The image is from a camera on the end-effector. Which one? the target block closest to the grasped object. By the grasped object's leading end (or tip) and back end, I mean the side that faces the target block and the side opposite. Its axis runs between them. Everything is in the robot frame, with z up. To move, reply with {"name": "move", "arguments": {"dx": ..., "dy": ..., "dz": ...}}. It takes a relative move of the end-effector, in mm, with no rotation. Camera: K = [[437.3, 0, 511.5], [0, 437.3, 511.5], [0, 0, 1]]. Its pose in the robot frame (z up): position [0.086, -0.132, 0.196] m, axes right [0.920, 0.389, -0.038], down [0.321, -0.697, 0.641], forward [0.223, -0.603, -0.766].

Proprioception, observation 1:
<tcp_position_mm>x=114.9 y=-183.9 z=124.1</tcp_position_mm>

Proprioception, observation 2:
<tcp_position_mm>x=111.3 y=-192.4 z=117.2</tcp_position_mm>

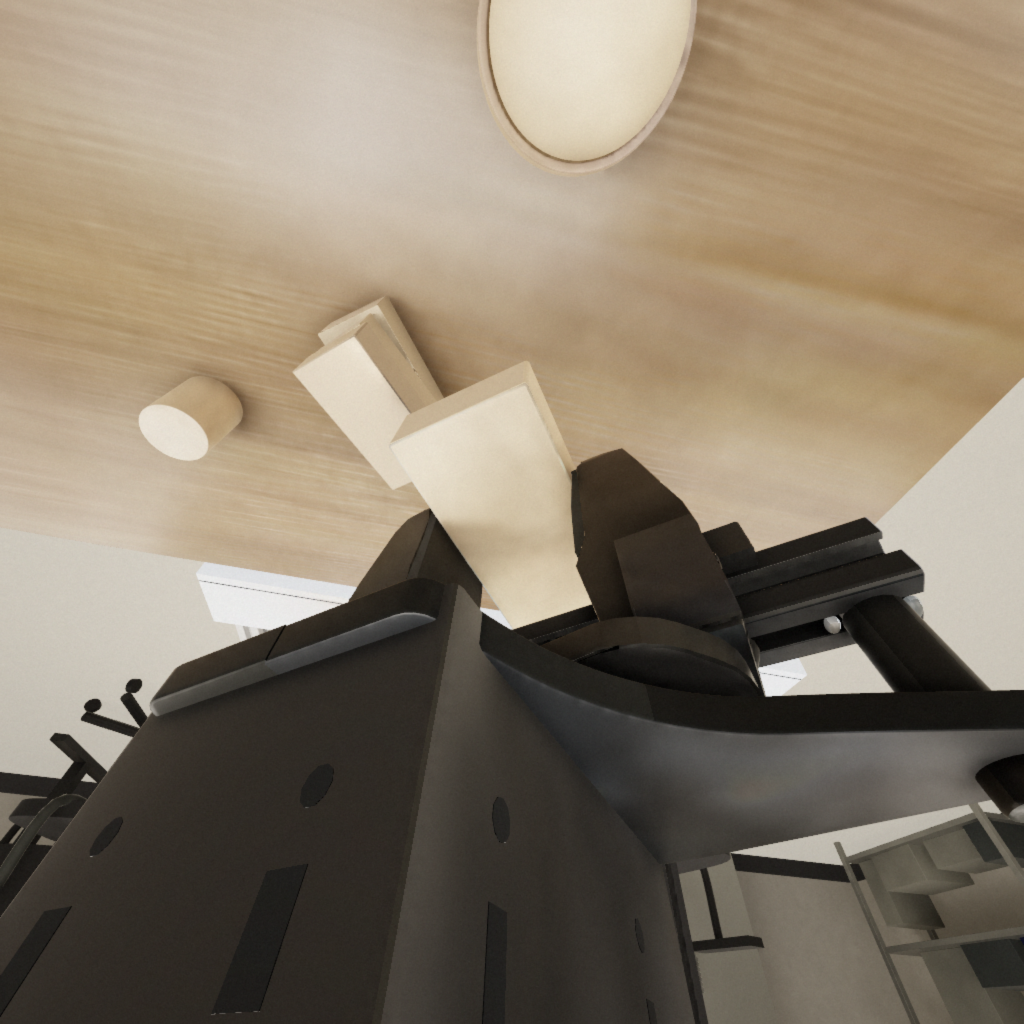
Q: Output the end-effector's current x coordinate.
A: 111.3

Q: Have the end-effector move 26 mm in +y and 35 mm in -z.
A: {"name": "move", "arguments": {"dx": 0.0, "dy": 26.0, "dz": -35.0}}

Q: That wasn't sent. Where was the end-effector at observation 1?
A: x=114.9 y=-183.9 z=124.1
